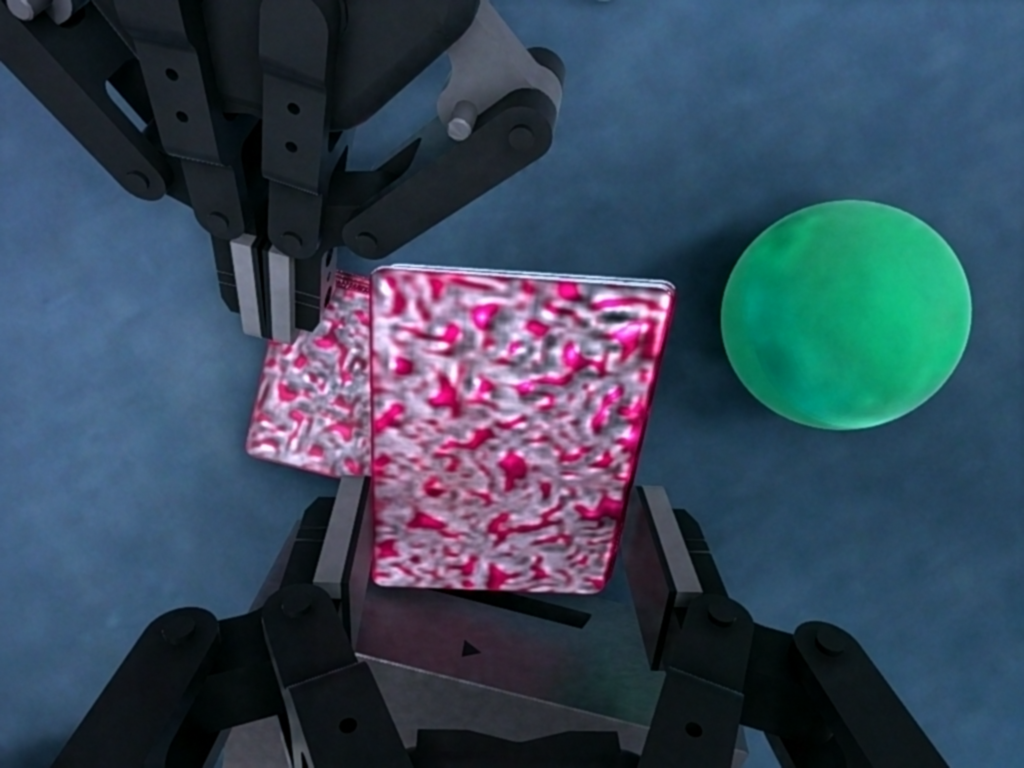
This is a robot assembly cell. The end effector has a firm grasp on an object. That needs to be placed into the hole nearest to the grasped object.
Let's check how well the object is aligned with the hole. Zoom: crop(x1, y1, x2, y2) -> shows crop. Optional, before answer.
crop(150, 60, 760, 670)
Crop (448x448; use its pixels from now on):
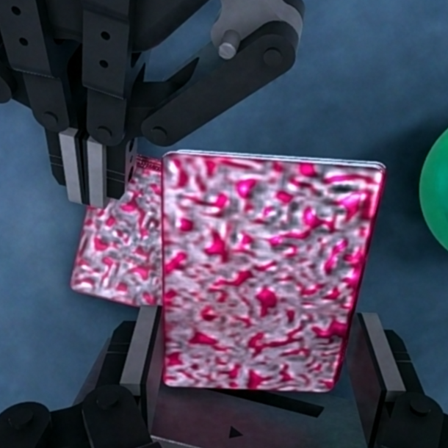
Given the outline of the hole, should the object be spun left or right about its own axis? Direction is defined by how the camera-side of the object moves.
Left
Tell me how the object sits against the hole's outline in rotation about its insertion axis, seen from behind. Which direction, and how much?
Counterclockwise, 7 degrees
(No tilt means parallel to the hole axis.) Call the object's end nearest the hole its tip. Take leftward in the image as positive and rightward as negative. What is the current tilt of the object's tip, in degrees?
-9°
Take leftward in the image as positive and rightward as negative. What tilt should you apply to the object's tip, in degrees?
9°
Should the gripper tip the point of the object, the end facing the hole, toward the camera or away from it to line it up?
Toward the camera
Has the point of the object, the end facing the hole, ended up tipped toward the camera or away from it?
Away from it
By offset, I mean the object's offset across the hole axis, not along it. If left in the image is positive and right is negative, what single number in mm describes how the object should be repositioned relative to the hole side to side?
+3.3 mm
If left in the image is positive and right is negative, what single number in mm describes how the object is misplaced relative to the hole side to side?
-3.3 mm
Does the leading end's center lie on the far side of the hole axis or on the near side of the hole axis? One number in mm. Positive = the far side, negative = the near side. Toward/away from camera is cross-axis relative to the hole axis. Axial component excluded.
-1.7
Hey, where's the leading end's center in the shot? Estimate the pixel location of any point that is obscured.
[252, 386]
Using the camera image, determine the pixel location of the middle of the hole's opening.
[241, 391]
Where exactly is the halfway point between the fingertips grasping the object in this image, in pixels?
[258, 334]
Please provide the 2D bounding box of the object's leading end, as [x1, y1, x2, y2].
[168, 379, 333, 394]
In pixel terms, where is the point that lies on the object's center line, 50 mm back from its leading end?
[265, 274]
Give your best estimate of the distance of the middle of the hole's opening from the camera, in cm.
20.3 cm
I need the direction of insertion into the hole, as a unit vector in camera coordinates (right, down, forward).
[-0.26, 0.84, 0.47]
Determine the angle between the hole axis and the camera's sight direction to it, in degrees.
46°
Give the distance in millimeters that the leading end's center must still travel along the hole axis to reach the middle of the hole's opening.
5.6 mm
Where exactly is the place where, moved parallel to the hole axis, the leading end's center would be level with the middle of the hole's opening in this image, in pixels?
[248, 398]
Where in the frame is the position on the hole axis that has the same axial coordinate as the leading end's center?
[245, 380]
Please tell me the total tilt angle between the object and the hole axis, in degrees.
11°
